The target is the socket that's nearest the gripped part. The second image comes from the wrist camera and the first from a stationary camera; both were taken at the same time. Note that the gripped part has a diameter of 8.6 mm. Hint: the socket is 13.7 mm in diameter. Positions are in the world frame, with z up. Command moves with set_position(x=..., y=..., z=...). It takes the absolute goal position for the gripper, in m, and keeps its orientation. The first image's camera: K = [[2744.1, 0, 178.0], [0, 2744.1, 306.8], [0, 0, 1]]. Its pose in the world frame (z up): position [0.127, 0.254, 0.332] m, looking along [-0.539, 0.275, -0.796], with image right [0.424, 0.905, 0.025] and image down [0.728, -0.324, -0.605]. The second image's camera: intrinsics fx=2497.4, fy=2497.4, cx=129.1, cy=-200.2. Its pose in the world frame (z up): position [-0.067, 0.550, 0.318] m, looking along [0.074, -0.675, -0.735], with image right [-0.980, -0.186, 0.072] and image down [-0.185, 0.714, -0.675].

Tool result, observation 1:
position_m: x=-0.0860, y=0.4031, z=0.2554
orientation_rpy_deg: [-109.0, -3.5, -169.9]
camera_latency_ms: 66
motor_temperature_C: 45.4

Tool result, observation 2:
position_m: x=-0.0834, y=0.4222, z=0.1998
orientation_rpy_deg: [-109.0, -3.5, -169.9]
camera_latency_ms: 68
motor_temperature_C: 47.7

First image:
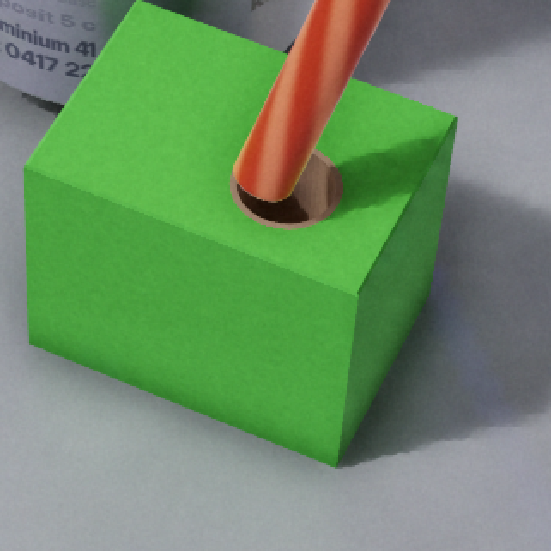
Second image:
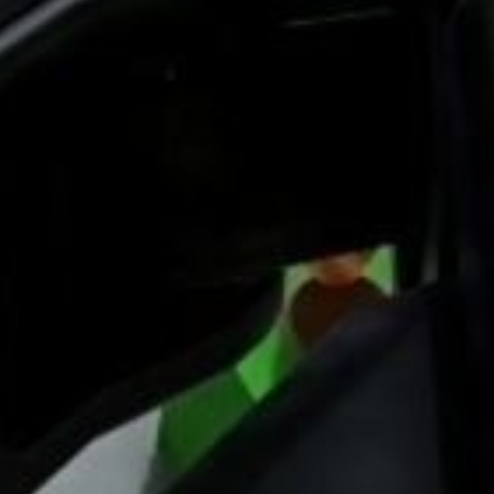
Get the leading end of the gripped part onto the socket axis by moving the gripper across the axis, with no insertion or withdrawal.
set_position(x=-0.0860, y=0.4276, z=0.1998)
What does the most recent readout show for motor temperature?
47.7 C
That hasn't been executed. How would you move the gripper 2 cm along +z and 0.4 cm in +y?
set_position(x=-0.0834, y=0.4262, z=0.2198)
